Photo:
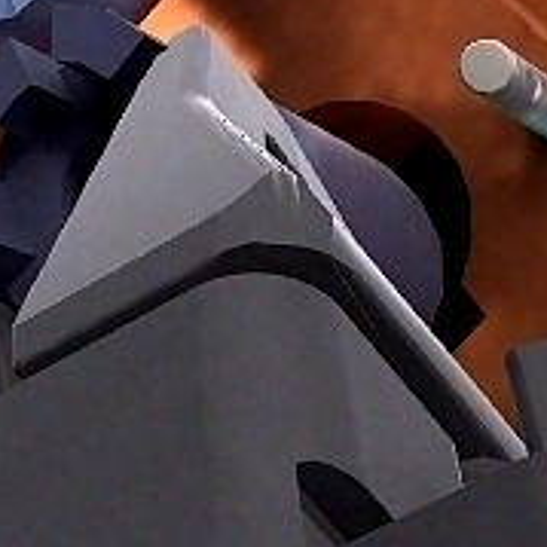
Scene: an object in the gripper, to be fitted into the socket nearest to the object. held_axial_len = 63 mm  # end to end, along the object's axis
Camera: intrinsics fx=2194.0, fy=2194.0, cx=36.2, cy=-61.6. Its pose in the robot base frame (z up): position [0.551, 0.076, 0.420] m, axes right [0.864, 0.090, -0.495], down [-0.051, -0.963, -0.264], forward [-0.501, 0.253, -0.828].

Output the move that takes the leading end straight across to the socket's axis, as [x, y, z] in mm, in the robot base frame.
[3.5, 5.3, 0.0]
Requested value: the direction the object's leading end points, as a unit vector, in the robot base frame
[0.01, -0.03, -1.00]
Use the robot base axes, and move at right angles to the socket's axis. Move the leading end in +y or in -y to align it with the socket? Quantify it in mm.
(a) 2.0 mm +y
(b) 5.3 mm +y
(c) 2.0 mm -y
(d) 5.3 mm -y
b
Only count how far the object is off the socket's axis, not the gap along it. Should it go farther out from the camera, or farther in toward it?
Farther in toward the camera, 1.8 mm.
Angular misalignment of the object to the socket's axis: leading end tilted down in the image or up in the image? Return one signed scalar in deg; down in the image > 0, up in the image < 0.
1.5
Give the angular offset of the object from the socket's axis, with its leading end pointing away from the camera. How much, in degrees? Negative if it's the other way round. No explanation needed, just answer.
-1.2
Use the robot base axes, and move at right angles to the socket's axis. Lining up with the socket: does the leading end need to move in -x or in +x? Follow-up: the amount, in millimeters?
3.5 mm +x
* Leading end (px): (322, 282)
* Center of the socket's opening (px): (361, 237)
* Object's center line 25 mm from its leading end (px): (225, 241)
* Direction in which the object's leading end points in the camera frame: [0.50, 0.29, 0.81]
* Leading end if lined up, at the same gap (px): (355, 235)
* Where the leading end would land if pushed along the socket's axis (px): (329, 284)
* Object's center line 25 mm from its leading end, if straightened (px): (227, 249)
